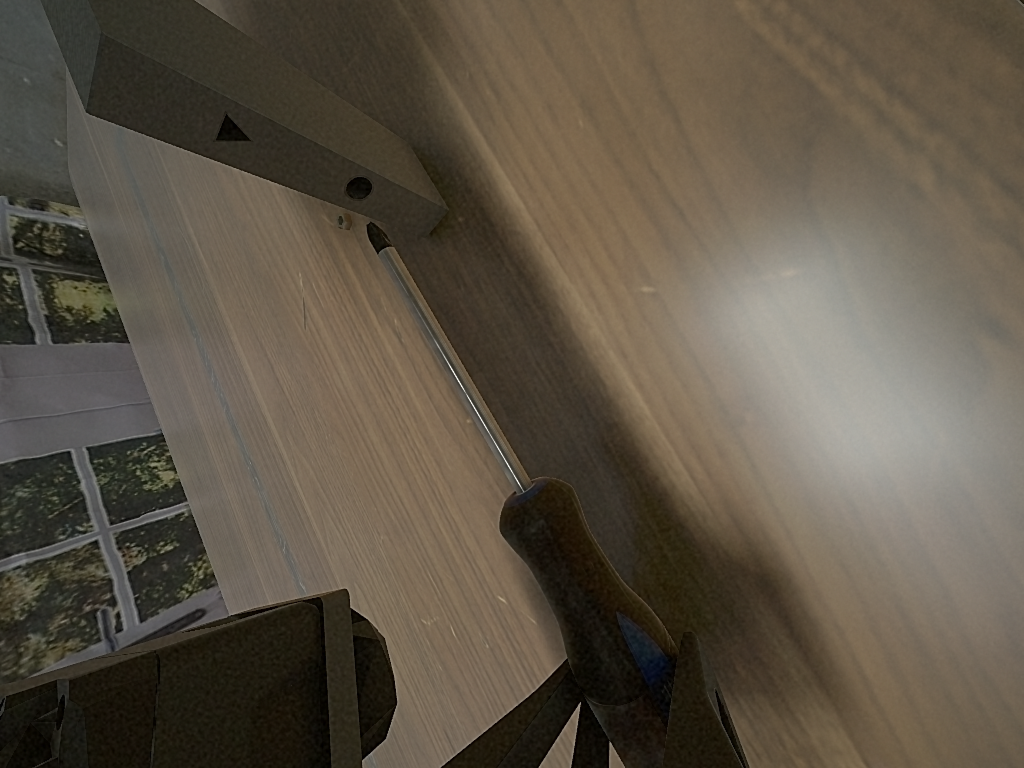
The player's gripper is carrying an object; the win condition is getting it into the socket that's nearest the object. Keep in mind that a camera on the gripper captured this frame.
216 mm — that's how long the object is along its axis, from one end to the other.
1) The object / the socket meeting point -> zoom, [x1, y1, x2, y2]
[260, 140, 420, 300]
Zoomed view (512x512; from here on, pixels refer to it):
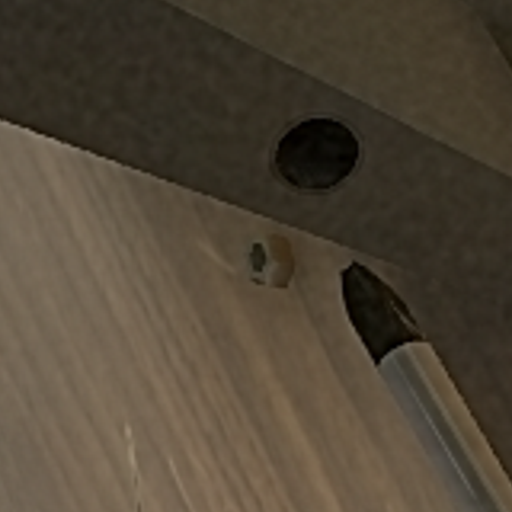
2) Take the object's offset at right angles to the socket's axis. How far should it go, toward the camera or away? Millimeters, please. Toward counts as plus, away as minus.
-5.6 mm
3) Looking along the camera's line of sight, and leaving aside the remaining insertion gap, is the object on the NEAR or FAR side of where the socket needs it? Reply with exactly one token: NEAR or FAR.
NEAR
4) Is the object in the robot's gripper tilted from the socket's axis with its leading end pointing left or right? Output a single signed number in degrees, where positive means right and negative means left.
-1
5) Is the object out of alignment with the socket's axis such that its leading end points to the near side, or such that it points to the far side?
near side
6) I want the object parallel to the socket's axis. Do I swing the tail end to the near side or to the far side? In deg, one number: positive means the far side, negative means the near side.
-9
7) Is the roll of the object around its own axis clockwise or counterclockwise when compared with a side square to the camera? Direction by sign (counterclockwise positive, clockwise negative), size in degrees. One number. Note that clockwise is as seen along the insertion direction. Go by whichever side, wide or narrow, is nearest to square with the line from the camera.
20
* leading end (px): (352, 269)
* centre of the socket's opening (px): (317, 155)
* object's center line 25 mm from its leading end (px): (472, 476)
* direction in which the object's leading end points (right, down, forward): [-0.50, -0.86, 0.01]
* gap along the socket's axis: 19.8 mm
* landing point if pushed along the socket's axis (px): (273, 126)
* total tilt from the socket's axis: 9°
